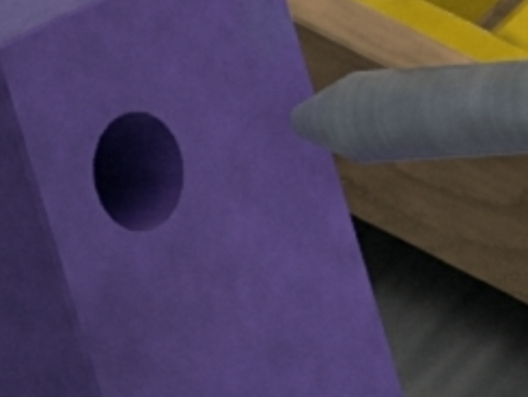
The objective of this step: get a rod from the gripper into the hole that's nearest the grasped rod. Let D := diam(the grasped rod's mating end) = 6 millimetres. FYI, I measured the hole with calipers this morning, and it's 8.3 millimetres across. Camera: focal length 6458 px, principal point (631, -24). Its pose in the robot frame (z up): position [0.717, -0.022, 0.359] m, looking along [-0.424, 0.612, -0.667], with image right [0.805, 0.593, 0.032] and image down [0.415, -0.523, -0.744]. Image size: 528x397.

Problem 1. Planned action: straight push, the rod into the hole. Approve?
Not yet. Move the rod 2.6 mm toward the bottom of the picture and 2.2 mm to the far side. Then push it straight in.
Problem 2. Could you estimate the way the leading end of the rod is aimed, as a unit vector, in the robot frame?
[-0.85, -0.03, -0.53]
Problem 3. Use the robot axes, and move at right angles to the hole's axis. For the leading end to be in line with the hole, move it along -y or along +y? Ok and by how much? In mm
+y, 0.7 mm
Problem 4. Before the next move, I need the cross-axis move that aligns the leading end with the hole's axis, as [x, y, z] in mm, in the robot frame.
[1.8, 0.7, -2.8]
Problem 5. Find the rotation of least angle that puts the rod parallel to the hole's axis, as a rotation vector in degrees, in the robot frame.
[0, 0, 0]
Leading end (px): (299, 121)
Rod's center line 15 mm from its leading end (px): (458, 110)
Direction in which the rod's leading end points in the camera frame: [-0.72, 0.06, 0.69]
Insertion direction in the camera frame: [-0.71, 0.07, 0.70]
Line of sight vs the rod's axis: 43°
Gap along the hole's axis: 18.8 mm
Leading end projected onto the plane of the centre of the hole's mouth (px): (111, 135)
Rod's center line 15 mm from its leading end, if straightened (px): (457, 109)
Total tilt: 0°
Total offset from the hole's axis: 3.4 mm
